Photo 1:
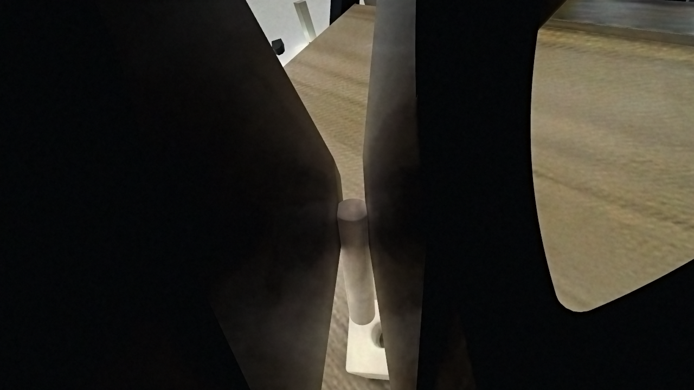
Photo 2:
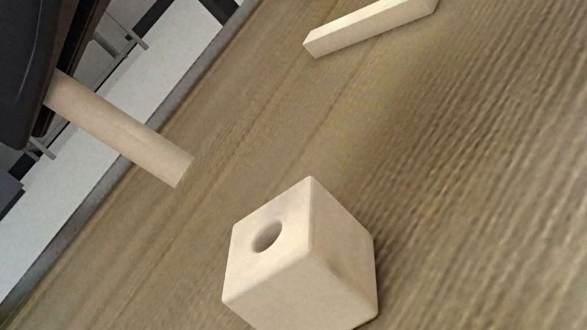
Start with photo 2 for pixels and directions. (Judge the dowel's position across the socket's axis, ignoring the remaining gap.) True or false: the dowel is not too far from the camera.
False
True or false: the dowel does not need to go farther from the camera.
True
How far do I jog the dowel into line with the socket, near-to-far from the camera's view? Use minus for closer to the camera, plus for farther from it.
-0.8 mm
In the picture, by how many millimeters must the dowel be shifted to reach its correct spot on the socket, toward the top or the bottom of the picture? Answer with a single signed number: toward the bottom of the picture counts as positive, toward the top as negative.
-1.8 mm
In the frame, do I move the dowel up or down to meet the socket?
up
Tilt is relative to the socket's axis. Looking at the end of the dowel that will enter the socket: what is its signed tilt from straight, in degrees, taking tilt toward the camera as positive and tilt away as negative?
21°
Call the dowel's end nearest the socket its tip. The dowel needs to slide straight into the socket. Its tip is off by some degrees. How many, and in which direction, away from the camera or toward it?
21 degrees, toward the camera.
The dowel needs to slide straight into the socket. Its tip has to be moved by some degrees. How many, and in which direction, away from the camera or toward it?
21 degrees, away from the camera.
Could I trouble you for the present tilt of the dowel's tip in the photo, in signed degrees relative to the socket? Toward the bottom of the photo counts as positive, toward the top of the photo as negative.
-9°
